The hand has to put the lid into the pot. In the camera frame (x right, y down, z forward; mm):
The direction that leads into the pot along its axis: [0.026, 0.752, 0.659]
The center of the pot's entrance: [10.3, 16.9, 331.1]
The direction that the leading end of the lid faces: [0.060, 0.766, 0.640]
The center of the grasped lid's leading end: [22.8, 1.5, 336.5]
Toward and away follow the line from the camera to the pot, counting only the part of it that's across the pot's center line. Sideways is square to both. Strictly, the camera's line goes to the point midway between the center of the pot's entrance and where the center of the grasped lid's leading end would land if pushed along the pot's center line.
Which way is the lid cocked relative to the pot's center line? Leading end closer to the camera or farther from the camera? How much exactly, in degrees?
Closer, 1°
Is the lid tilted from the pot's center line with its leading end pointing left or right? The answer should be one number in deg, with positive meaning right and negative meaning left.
2
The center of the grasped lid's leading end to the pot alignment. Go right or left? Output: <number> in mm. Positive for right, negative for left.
-12
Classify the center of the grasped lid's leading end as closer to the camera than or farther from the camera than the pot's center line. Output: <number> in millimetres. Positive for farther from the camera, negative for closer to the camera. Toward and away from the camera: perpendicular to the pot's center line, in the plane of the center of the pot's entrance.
15
